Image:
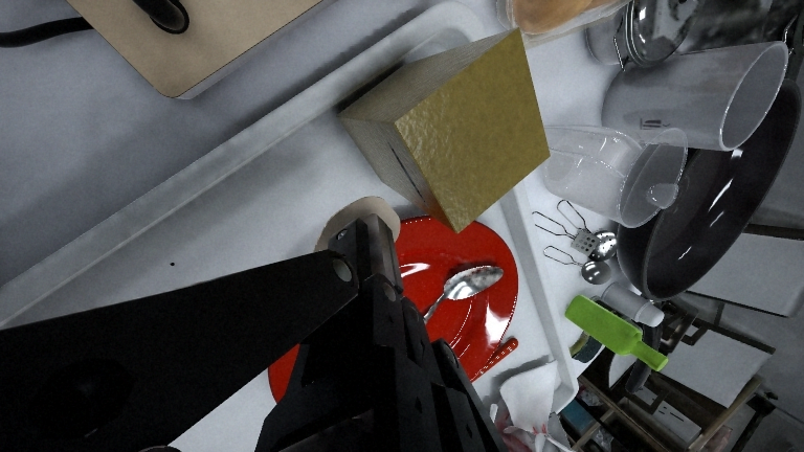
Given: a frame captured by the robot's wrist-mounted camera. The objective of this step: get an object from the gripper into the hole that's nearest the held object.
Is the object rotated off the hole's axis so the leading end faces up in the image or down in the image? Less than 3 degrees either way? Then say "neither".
Up
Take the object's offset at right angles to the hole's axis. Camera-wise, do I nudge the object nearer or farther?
farther
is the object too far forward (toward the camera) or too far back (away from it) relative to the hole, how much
too far forward, 7.2 mm
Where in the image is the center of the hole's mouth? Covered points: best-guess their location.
(409, 177)
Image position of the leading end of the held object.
(391, 207)
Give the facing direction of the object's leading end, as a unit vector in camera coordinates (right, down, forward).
[0.72, -0.69, 0.09]
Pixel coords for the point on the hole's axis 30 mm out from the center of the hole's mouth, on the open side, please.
(358, 217)
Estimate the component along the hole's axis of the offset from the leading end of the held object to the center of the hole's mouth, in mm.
16.3 mm
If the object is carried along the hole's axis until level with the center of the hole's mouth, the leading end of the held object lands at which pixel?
(419, 185)
